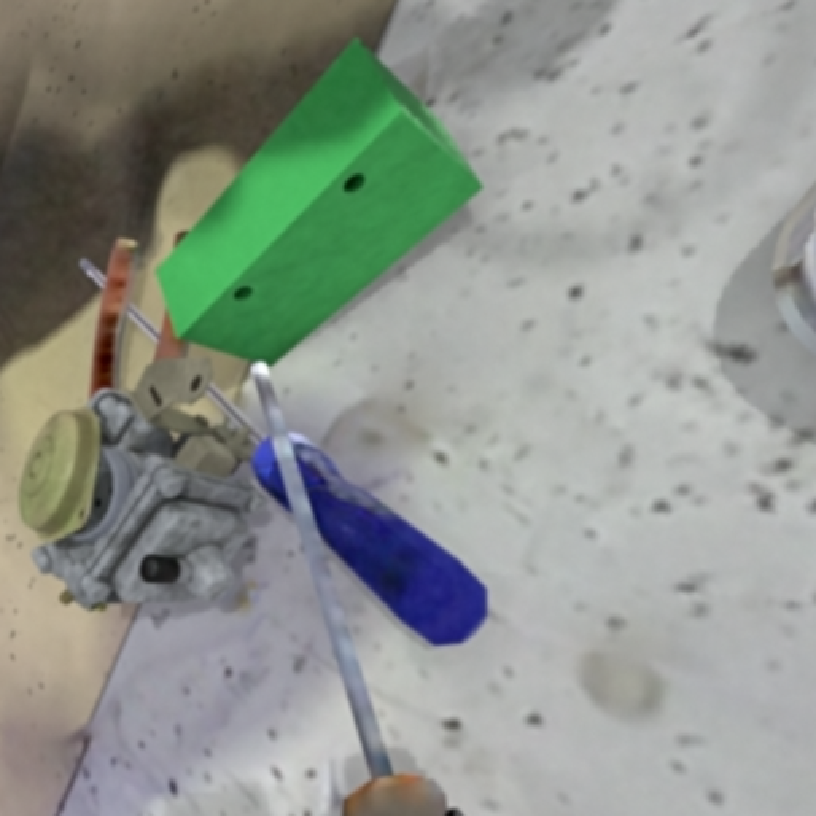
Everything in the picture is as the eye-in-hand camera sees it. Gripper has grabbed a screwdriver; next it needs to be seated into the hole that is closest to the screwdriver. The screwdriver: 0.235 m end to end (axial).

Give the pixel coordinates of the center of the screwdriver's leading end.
(258, 366)

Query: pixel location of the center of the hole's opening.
(243, 293)

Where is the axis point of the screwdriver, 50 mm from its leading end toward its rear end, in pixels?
(291, 484)

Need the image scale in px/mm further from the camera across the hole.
1.8

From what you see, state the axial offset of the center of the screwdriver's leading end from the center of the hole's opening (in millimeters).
25.9 mm

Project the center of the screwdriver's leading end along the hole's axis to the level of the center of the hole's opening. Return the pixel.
(237, 310)

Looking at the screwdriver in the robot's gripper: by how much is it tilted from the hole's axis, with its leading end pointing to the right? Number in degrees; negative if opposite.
+4

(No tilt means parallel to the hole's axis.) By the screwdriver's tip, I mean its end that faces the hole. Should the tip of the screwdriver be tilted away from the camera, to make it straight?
No

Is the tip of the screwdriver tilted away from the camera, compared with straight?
Yes

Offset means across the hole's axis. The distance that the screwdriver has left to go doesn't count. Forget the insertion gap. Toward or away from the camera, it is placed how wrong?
Too far away from the camera

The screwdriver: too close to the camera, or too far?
Too far

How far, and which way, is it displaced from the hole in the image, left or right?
4.1 mm left

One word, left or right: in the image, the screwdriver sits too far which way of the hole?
left
